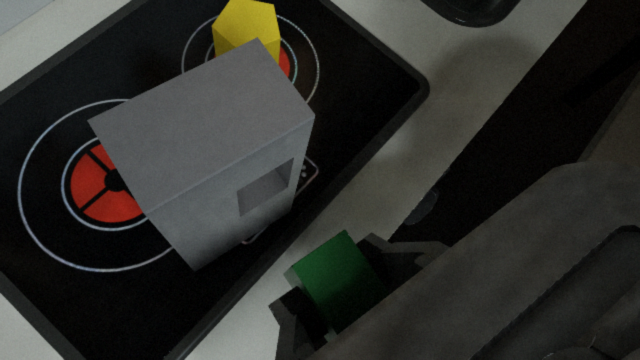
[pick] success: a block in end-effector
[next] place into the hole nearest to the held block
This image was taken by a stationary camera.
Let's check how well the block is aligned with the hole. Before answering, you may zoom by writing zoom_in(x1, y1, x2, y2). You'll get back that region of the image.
zoom_in(190, 60, 470, 340)
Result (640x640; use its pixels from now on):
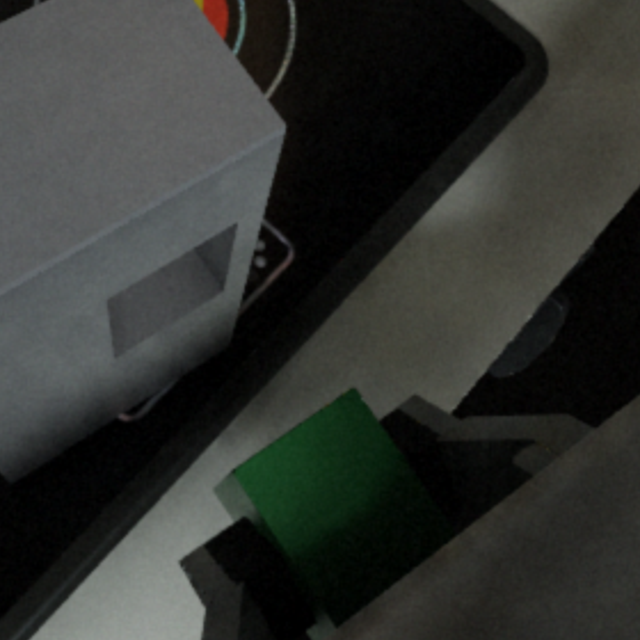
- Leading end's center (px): (277, 441)
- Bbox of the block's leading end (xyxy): [211, 385, 354, 489]
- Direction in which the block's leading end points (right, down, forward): [-0.57, -0.81, 0.14]
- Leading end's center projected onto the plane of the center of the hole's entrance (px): (179, 297)
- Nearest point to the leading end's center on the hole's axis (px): (272, 442)
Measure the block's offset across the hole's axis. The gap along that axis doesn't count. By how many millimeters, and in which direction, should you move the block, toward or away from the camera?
5.1 mm toward the camera
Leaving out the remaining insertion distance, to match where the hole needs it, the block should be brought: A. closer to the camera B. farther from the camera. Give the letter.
A
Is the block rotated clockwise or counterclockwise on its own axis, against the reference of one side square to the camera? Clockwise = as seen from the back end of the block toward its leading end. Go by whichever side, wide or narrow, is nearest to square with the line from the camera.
Clockwise
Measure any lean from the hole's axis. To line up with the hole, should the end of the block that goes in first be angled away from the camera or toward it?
away
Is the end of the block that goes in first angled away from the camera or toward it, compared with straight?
toward
